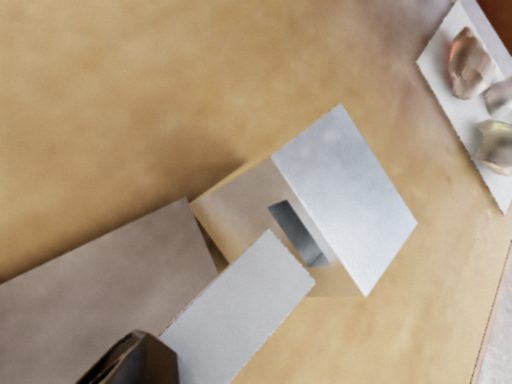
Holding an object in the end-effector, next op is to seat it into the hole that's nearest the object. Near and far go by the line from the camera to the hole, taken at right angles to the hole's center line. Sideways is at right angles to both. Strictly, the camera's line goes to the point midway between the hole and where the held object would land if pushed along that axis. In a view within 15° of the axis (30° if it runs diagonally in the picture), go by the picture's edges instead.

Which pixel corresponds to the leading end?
[288, 256]

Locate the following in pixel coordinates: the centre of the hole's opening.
[298, 235]

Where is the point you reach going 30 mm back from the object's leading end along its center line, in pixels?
[211, 335]

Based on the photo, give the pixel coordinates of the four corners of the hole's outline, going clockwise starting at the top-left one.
[266, 207], [286, 199], [331, 264], [308, 267]

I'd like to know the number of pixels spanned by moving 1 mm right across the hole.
3.5

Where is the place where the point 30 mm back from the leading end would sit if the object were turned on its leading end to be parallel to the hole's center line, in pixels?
[214, 333]

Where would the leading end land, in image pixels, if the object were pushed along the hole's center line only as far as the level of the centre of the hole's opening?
[297, 246]

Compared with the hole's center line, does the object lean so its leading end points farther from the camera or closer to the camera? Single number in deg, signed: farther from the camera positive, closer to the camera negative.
-9

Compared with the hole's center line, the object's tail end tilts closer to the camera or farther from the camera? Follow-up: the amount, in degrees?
Farther, 9°

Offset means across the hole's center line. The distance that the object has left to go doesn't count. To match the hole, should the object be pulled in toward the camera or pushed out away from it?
Pulled in

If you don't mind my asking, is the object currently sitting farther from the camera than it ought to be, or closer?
farther

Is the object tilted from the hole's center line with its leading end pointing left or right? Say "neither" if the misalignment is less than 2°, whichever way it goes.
neither

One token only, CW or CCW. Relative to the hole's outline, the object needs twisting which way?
CW

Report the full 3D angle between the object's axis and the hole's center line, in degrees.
9°
